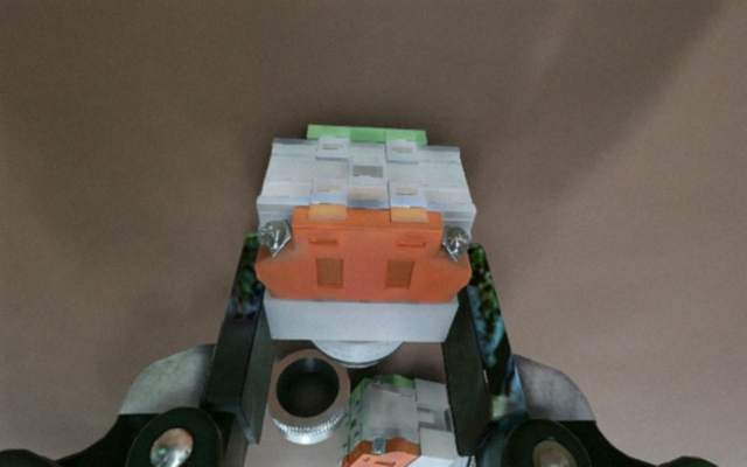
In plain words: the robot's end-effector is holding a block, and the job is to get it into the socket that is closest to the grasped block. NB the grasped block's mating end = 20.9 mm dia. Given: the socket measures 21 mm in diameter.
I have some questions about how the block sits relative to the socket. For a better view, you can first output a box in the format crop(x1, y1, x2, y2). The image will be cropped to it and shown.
crop(160, 37, 590, 467)
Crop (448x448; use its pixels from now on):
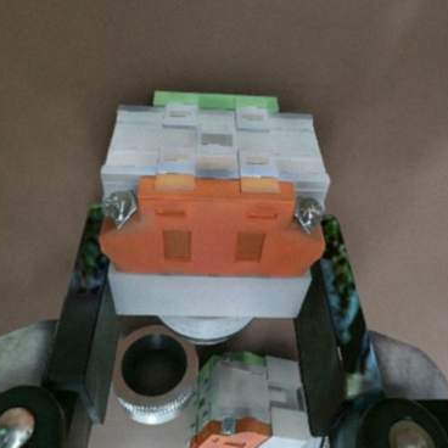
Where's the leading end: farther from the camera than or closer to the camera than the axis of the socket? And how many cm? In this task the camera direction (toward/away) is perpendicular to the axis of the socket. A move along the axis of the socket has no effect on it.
Closer, 0.42 cm
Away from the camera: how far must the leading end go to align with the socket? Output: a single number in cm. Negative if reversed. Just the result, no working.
0.42
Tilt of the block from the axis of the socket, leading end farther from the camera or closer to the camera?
Farther
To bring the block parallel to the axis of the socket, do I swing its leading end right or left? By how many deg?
0°
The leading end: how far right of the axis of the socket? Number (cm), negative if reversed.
1.47
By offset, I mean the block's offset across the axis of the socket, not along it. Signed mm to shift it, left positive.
14.7 mm
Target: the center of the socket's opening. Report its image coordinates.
(154, 363)
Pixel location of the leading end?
(204, 307)
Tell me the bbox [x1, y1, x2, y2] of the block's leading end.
[164, 273, 244, 345]
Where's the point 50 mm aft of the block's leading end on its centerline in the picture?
(215, 161)
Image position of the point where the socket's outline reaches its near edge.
(153, 396)
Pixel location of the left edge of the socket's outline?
(120, 365)
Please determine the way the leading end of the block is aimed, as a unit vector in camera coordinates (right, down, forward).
[-0.07, 0.69, 0.72]
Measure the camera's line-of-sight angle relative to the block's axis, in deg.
30°
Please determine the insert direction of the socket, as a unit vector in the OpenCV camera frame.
[-0.07, 0.73, 0.68]
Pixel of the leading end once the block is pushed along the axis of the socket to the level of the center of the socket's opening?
(200, 373)
